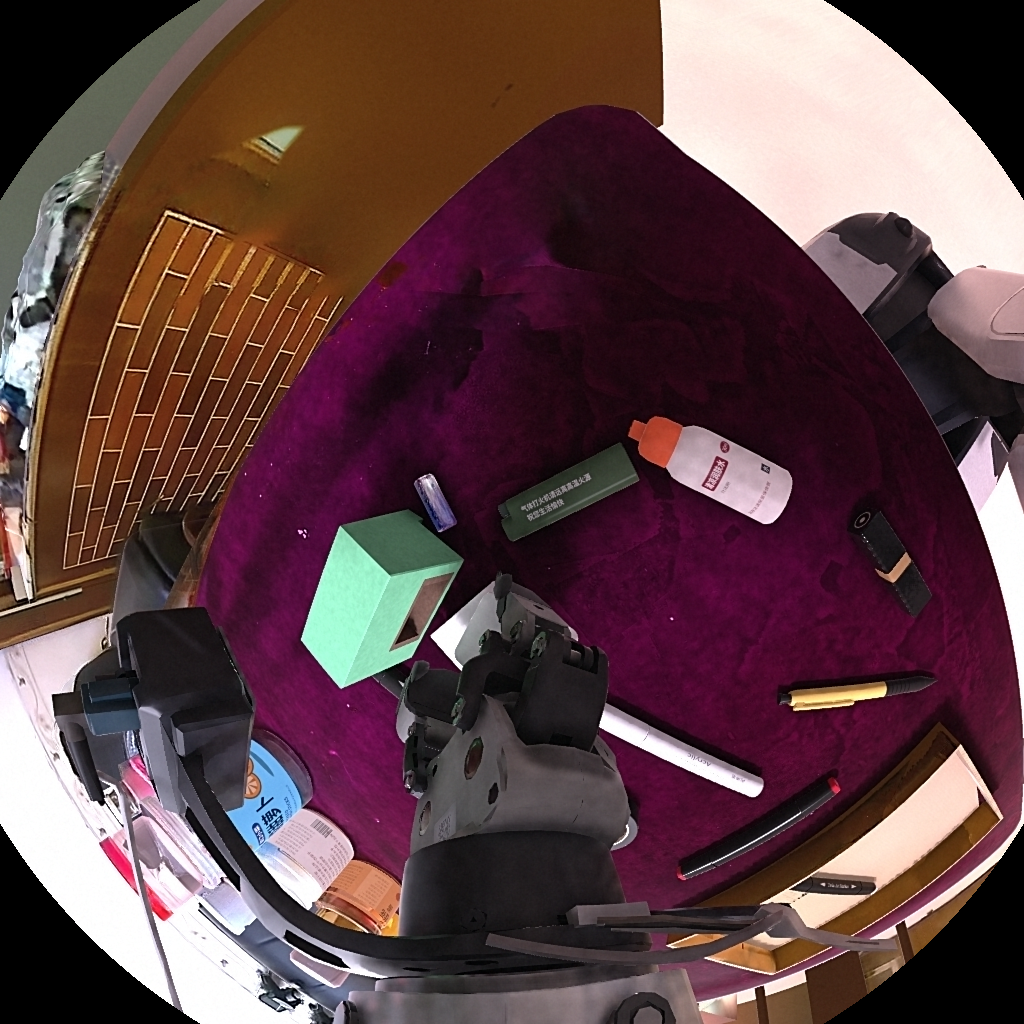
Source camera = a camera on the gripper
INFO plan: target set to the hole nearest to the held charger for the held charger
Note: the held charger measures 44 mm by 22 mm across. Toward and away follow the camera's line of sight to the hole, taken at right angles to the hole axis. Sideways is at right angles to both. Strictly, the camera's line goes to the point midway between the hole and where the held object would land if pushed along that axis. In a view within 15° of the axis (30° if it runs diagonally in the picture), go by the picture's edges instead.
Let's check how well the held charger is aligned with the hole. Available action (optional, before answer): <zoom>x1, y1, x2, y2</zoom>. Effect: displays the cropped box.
<zoom>270, 430, 540, 700</zoom>
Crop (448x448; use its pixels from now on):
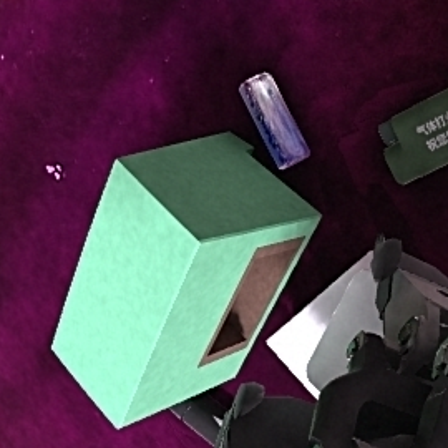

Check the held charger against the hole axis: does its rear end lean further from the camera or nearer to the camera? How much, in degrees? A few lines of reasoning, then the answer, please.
If it were straight, the held charger would be seen about 74° from end-on
It's seen about 70° from end-on
Its rear end leans 74 - 70 = 4° nearer to the camera, so its leading end points further from the camera
So: 4° nearer

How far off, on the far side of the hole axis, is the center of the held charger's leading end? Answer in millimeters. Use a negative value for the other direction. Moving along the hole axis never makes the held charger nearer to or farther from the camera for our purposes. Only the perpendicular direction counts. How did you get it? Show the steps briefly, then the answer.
Leading end at x=348, y=315, hole at x=250, y=303
Gap along the axis ≈ 33.6 mm
Pushed straight in, it lands at x=273, y=250
Its miss has a component of 19.0 px nearer to the camera
Scale that way ≈ 1.16 px/mm
Offset = 19.0 / 1.16 = 16.4 mm
So: -16.4

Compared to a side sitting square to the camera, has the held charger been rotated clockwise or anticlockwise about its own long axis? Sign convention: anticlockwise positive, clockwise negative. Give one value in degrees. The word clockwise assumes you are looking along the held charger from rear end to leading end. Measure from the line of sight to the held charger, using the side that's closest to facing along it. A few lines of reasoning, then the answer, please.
Across its leading end, its midline runs from x=322, y=363 to x=376, y=262
Square to the camera, that would run from x=307, y=364 to x=388, y=265
So it's rolled about 29° anticlockwise
So: +29

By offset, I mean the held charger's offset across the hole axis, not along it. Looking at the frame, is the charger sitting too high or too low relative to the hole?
Too high

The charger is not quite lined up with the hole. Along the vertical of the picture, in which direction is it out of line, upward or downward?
Upward
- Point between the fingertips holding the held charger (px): x=364, y=334
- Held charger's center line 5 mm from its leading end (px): x=360, y=324
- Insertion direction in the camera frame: [-0.76, -0.54, 0.36]
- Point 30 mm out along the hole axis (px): x=312, y=359
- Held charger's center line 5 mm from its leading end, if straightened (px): x=360, y=325
